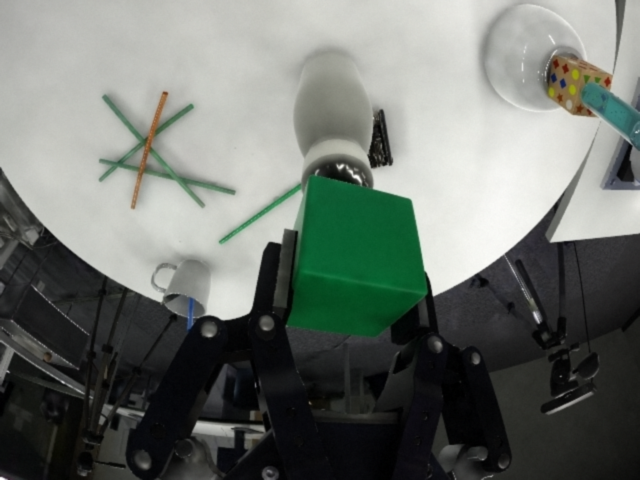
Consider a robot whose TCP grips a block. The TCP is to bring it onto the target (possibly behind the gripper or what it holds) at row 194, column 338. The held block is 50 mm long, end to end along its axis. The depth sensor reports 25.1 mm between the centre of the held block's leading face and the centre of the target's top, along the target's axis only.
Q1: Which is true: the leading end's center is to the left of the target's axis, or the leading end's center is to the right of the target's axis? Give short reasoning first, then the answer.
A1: Leading end at [346, 220], target at [338, 194]
Gap along the axis ≈ 25.1 mm
Pushed straight on, it lands at [344, 190]
Its miss has a component of 6.1 px right
Scale that way ≈ 1.77 px/mm
Offset = 6.1 / 1.77 = 3.4 mm
=> right
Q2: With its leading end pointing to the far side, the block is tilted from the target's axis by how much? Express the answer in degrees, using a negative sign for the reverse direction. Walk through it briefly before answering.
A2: If it were straight, the block would be seen about 42° from end-on
It's seen about 48° from end-on
Its tail end leans 48 - 42 = 6° to the far side, so its leading end points to the near side
=> -6
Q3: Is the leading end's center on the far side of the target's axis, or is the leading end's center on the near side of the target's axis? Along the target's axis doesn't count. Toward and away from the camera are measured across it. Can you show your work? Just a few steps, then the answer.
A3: Leading end at [346, 220], target at [338, 194]
Gap along the axis ≈ 25.1 mm
Pushed straight on, it lands at [344, 190]
Its miss has a component of 4.1 px to the near side
Scale that way ≈ 1.41 px/mm
Offset = 4.1 / 1.41 = 2.9 mm
=> near side
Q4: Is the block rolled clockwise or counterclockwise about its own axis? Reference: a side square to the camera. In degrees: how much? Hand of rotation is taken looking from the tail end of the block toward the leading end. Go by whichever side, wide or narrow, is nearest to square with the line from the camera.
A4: clockwise, 18°
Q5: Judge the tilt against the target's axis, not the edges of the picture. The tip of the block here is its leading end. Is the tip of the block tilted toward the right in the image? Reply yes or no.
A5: yes
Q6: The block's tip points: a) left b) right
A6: b
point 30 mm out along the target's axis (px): [340, 231]
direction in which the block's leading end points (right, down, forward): [0.05, -0.79, 0.61]
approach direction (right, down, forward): [0.01, -0.72, 0.70]
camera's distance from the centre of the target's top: 17.5 cm
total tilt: 7°
